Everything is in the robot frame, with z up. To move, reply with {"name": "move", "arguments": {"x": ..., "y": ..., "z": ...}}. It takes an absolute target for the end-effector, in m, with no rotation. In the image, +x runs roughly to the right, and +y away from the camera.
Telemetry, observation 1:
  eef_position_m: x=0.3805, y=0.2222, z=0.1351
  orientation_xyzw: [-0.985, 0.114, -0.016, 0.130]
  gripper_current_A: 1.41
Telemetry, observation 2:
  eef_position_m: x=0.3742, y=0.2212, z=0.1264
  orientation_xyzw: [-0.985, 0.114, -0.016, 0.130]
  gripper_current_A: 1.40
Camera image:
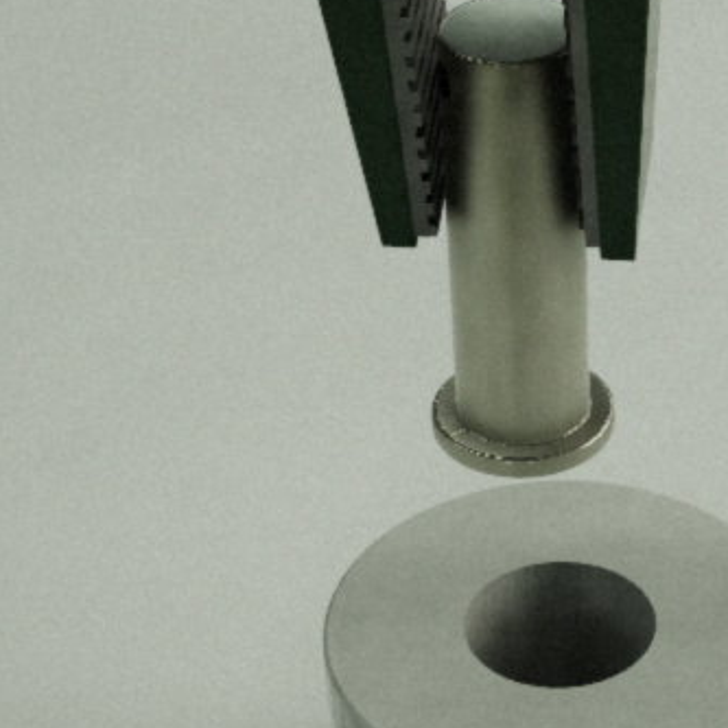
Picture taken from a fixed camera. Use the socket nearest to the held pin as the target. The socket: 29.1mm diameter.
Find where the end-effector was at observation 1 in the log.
x=0.3805, y=0.2222, z=0.1351
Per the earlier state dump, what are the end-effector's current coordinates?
x=0.3742, y=0.2212, z=0.1264
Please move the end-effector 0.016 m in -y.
{"name": "move", "arguments": {"x": 0.3742, "y": 0.2052, "z": 0.1264}}
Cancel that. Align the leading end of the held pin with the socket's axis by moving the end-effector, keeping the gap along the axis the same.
{"name": "move", "arguments": {"x": 0.3780, "y": 0.2104, "z": 0.1264}}
